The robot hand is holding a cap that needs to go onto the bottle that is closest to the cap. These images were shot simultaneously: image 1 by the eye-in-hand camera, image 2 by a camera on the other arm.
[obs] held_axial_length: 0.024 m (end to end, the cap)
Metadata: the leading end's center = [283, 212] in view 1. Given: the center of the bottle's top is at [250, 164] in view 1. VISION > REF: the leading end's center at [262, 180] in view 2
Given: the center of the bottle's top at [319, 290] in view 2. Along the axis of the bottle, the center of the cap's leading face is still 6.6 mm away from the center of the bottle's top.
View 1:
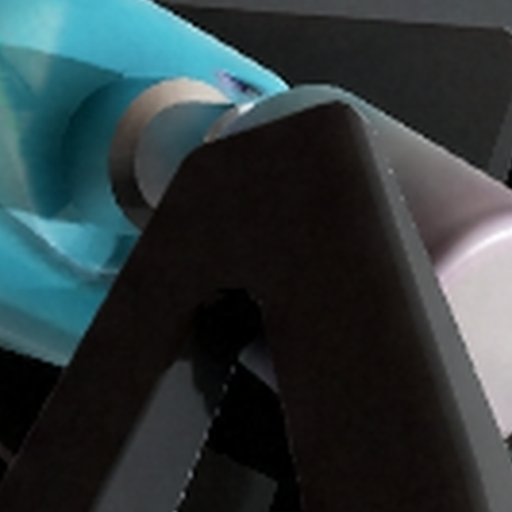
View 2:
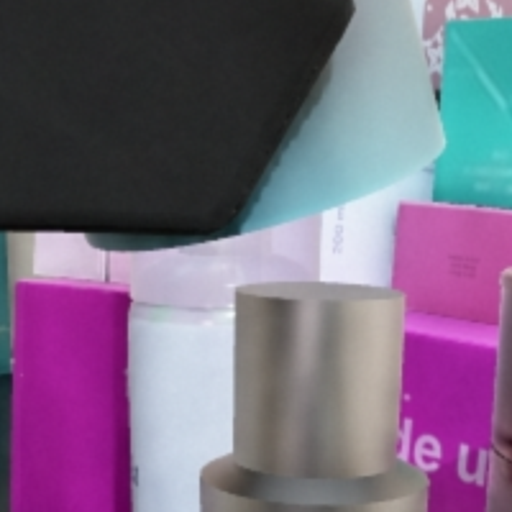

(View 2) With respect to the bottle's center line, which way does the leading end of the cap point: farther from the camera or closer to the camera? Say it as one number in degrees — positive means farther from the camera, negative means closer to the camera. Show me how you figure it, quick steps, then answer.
If it were straight, the cap would be seen about 89° from end-on
It's seen about 77° from end-on
Its back end leans 89 - 77 = 12° closer to the camera, so its leading end points farther from the camera
So: 12

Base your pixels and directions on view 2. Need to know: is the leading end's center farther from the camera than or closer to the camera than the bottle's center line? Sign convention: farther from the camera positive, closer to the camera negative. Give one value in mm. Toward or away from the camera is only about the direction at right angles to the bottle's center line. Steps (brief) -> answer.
View 2: leading end at [262, 180], bottle at [319, 290]
View 1: leading end at [283, 212], bottle at [250, 164]
Let g be the gap along the axis, d the offset away from view 2's camera, and s the offset to the right in view 2
s ≈ -3.4 mm
In view 2 it looks 6.4 mm out along the axis: 0.99 g + 0.11 d = 6.4
In view 1 it looks 3.1 mm out along the axis: 0.55 g - 0.79 d + 0.28 s = 3.1
Solving: g = 6.5 mm, d = -0.6 mm
So: -0.6

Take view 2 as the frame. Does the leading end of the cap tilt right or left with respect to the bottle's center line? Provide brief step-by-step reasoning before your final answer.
Leading end at [262, 180]
10 mm back along its center line: [212, 18]
If it were straight, that would be at [265, 12]
The difference has a component of 50.6 px left
At about 18.28 px/mm, that's 50.6 / 18.28 = 2.8 mm
Its back end leans asin(2.8 / 10) = 16° that way, so its leading end points right
So: Right
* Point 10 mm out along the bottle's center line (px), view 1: [320, 171]
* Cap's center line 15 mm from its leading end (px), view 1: [403, 298]
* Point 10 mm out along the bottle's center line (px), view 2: [323, 123]
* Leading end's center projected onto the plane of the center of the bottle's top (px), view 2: [261, 290]
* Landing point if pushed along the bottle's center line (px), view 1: [239, 206]

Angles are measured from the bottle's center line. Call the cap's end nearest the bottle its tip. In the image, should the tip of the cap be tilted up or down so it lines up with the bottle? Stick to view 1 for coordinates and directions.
down

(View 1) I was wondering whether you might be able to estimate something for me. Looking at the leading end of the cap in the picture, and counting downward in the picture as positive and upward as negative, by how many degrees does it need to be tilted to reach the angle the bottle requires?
+19°

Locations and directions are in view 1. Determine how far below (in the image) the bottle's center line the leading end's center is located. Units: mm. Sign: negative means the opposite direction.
3.4

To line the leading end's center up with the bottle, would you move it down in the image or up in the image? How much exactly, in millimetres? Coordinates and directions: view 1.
3.4 mm up
